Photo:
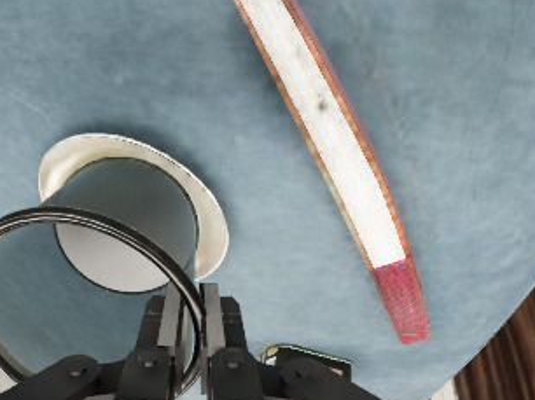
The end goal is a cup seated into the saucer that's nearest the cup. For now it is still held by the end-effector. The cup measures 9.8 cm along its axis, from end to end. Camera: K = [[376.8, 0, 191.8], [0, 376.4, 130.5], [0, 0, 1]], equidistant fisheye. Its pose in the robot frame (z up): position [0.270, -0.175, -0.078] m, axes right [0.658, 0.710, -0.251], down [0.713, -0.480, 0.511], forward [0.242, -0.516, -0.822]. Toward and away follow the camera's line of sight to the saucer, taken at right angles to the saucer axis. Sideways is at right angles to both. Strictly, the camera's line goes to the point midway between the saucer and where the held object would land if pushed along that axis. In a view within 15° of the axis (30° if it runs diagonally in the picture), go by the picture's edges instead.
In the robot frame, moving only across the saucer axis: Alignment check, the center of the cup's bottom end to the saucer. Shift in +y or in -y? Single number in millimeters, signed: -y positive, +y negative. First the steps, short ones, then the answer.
Move right ≈ -1.2 mm, along [0.93, 0.37, 0.00]
Move away from the camera ≈ 31.1 mm, along [0.37, -0.93, 0.00]
y: -1.2 × 0.37 + 31.1 × -0.93 = -29.4 mm
So: 29.4
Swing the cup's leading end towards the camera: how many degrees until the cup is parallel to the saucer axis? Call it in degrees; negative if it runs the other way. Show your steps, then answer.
If it were straight, the cup would be seen about 53° from end-on
It's seen about 26° from end-on
Its back end leans 53 - 26 = 27° towards the camera, so its leading end points away from the camera
So: 27
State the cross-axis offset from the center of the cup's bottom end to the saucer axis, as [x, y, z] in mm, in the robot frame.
[10.3, -29.4, 0.0]
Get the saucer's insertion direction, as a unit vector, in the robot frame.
[0.00, 0.00, -1.00]
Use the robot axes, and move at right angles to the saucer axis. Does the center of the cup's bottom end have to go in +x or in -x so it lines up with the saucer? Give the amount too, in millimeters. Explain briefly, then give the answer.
Move right ≈ -1.2 mm, along [0.93, 0.37, 0.00]
Move away from the camera ≈ 31.1 mm, along [0.37, -0.93, 0.00]
x: -1.2 × 0.93 + 31.1 × 0.37 = 10.4 mm
So: +x, 10.4 mm
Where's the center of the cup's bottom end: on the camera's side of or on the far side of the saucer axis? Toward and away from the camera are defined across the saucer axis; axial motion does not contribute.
Camera's side
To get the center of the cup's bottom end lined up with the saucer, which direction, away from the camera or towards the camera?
Away
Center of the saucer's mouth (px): (125, 222)
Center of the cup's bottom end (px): (124, 228)
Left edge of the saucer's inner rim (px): (40, 172)
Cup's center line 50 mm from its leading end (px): (101, 269)
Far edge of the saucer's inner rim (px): (101, 266)
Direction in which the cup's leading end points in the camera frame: [0.04, -0.13, 0.99]
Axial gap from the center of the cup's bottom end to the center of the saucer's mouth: 28.6 mm
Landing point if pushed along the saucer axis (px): (141, 196)
